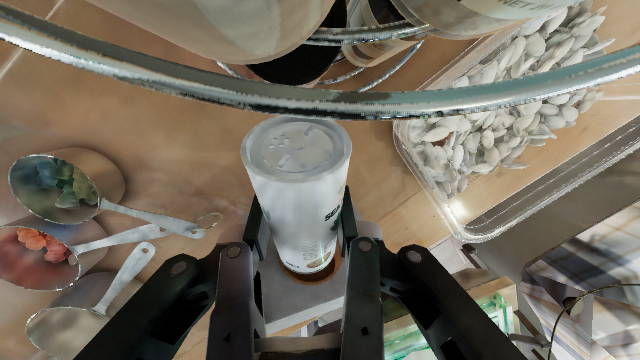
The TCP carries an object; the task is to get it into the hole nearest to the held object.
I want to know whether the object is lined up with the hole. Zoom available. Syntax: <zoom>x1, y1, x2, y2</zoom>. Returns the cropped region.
<zoom>170, 120, 400, 350</zoom>
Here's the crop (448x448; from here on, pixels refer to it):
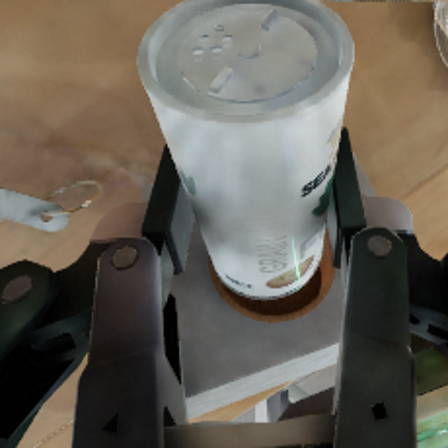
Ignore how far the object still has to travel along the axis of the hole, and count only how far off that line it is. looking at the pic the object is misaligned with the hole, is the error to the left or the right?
to the left
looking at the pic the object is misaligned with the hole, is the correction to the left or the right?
to the right
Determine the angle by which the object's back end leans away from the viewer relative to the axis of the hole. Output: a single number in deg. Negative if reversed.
-4
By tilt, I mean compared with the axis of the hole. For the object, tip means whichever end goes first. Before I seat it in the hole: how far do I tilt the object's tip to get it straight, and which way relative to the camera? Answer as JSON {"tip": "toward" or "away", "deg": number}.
{"tip": "toward", "deg": 4}
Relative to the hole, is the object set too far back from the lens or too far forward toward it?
Too far forward toward the lens, 1 mm.
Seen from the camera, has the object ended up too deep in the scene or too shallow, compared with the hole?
Too shallow
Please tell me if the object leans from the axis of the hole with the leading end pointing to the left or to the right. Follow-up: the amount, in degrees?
7° right
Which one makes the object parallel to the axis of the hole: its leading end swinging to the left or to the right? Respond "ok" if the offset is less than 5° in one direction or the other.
left
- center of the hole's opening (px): (273, 253)
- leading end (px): (266, 240)
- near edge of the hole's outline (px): (260, 314)
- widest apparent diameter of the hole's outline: 118 px
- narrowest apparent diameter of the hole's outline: 112 px
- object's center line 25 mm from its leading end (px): (263, 207)
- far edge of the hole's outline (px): (284, 203)
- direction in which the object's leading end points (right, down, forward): [-0.01, 0.66, 0.75]
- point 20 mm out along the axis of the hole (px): (279, 228)
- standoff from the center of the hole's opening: 11 mm
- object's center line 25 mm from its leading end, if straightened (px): (274, 204)
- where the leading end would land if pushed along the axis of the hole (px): (263, 254)
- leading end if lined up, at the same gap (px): (276, 239)
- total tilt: 8°
